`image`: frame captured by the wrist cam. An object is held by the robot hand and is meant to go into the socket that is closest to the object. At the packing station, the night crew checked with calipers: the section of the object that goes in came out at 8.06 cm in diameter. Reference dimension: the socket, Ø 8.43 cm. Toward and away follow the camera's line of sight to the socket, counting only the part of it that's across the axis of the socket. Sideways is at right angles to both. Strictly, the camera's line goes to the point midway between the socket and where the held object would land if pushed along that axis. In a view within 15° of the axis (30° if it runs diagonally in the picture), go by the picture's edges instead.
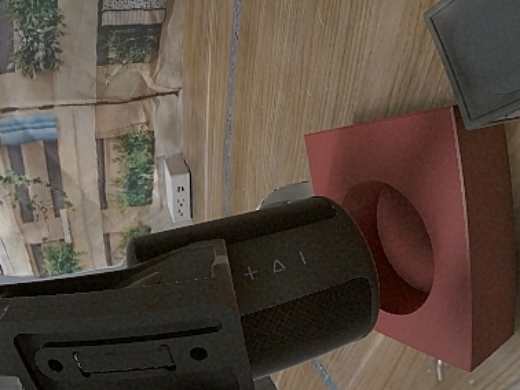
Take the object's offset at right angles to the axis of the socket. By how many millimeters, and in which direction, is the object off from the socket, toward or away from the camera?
4 mm toward the camera
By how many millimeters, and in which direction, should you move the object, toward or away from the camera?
4 mm away from the camera
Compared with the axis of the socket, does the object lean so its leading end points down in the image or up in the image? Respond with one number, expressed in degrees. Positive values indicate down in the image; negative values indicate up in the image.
2
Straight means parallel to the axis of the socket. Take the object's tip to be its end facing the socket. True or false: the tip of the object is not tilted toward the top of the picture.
True
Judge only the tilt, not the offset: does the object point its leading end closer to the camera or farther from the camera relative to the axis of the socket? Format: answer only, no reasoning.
Closer
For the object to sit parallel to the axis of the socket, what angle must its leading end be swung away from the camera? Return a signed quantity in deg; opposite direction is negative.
4
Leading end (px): (338, 267)
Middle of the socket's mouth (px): (380, 249)
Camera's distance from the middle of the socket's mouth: 22.6 cm
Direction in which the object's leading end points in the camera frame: [0.91, -0.17, 0.38]
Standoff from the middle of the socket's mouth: 0.034 m
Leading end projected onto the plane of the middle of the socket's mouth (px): (384, 249)
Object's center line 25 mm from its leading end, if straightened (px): (297, 282)
